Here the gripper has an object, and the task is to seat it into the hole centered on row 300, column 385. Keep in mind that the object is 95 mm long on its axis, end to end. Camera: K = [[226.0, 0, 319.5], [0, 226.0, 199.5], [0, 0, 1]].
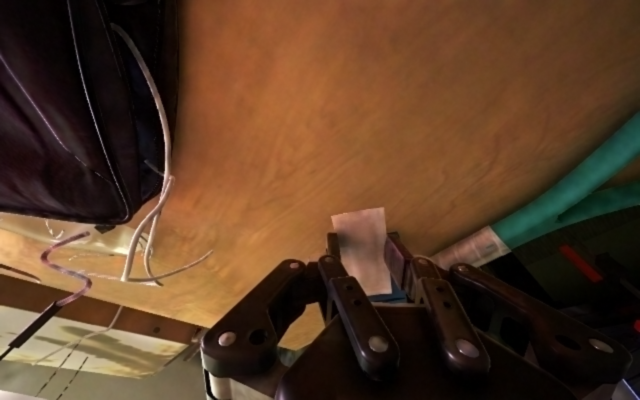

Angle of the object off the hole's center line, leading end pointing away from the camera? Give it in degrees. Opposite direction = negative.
-6

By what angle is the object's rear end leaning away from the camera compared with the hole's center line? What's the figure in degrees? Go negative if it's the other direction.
6

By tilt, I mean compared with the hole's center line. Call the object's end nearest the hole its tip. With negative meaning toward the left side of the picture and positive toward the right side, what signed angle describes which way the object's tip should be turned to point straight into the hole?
+4°

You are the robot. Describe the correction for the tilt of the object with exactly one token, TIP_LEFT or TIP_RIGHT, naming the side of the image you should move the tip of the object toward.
TIP_RIGHT

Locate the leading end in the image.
(371, 295)

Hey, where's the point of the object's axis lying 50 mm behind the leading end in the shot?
(365, 257)

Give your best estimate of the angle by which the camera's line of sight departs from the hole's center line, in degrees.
25 degrees

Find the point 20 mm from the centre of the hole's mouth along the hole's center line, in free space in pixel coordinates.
(383, 290)

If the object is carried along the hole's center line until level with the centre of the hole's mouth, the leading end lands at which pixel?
(373, 302)

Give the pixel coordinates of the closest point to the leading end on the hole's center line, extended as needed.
(384, 293)
